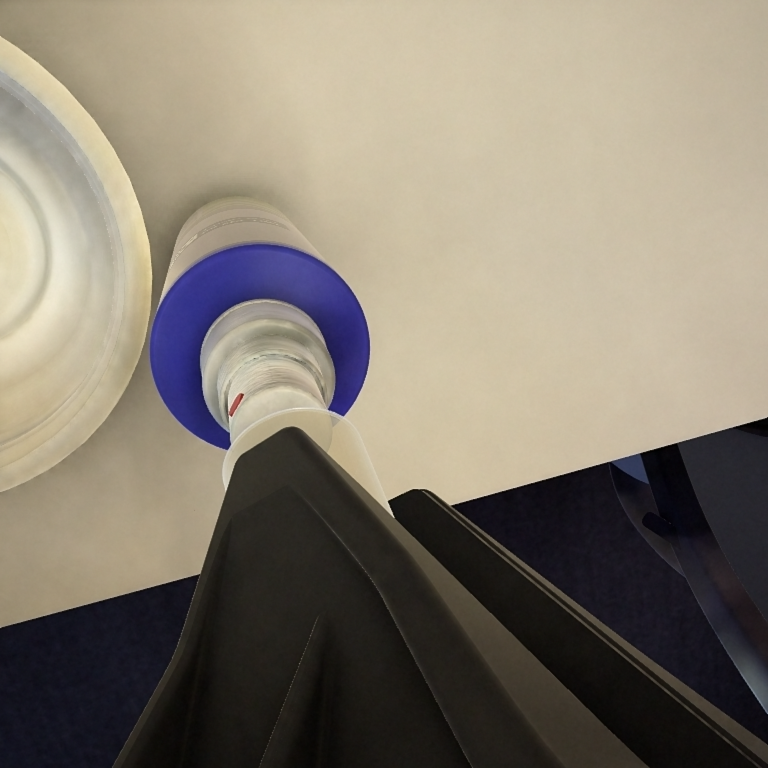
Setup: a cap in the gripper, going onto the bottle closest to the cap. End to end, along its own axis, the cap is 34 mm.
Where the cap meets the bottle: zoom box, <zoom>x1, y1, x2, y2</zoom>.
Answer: <zoom>160, 280, 430, 550</zoom>
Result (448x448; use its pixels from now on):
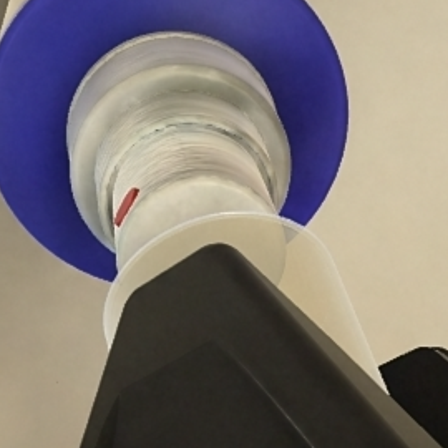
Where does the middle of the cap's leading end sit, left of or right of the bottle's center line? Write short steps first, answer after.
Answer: Leading end at [223, 306], bottle at [203, 259]
Gap along the axis ≈ 11.5 mm
Pushed straight on, it lands at [211, 260]
Its miss has a component of 7.3 px right
Scale that way ≈ 9.92 px/mm
Offset = 7.3 / 9.92 = 0.7 mm
Final answer: right
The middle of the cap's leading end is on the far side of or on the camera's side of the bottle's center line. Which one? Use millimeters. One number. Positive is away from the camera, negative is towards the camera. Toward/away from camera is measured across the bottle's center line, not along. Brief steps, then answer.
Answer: Leading end at [223, 306], bottle at [203, 259]
Gap along the axis ≈ 11.5 mm
Pushed straight on, it lands at [211, 260]
Its miss has a component of 3.2 px away from the camera
Scale that way ≈ 9.04 px/mm
Offset = 3.2 / 9.04 = 0.4 mm
Final answer: 0.4
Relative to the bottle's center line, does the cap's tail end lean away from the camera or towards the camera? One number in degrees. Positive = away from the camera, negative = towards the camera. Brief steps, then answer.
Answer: If it were straight, the cap would be seen about 25° from end-on
It's seen about 42° from end-on
Its tail end leans 42 - 25 = 17° away from the camera, so its leading end points towards the camera
Final answer: 17
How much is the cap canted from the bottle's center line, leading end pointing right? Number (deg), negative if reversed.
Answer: -1
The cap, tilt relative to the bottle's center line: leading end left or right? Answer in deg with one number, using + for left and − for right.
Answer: 1
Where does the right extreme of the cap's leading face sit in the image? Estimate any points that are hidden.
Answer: [337, 273]
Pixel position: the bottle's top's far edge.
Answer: [223, 333]
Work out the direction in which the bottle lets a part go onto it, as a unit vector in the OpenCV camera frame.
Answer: [-0.22, -0.31, 0.92]
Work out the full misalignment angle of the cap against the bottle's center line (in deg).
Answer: 17
